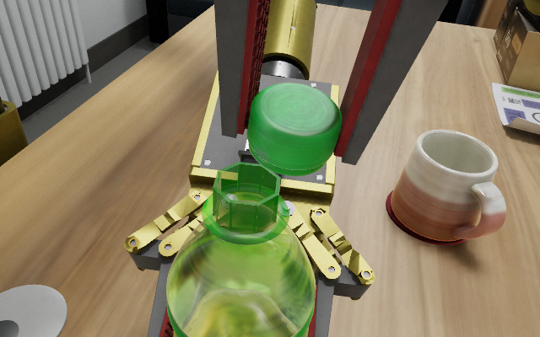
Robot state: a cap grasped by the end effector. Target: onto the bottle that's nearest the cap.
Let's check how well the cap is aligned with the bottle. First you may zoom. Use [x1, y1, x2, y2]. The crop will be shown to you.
[150, 10, 420, 280]
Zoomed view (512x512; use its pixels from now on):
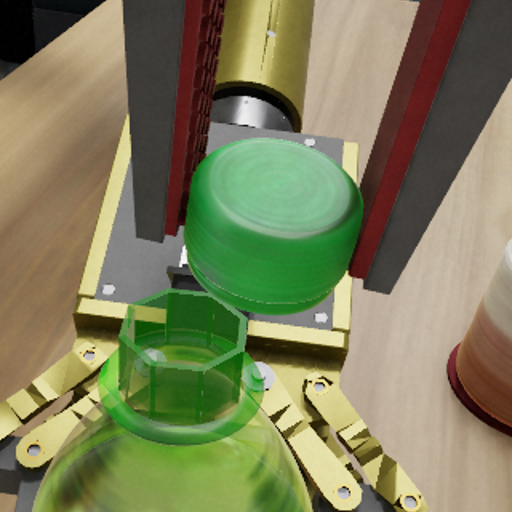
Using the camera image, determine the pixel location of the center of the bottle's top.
(184, 327)
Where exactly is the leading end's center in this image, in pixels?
(263, 258)
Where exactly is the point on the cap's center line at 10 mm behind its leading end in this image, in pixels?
(273, 216)
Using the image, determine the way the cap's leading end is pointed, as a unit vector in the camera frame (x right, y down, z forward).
[-0.14, 0.68, 0.72]
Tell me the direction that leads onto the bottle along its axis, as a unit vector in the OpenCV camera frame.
[-0.07, 0.79, 0.61]
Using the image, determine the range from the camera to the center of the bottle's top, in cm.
14.7 cm
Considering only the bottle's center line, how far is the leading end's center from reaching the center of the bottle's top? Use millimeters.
13.0 mm
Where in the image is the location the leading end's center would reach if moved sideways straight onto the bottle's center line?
(187, 270)
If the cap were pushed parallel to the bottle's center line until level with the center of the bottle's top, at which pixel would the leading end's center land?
(256, 314)
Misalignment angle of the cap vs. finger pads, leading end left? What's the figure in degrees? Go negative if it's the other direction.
0
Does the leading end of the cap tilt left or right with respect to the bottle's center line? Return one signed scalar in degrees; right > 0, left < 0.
-4
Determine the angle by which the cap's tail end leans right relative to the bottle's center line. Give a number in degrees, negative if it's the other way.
4
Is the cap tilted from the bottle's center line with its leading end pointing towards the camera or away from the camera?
Away
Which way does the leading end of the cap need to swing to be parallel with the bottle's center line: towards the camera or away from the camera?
Towards
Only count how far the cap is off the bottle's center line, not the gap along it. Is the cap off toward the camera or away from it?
away
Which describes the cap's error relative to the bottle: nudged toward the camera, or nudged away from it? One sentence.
It's nudged away from the camera.
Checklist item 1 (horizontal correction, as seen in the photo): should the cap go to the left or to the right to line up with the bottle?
Left
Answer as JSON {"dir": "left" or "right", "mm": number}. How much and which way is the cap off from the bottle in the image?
{"dir": "right", "mm": 13.2}
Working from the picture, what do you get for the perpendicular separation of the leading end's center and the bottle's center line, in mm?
14.3
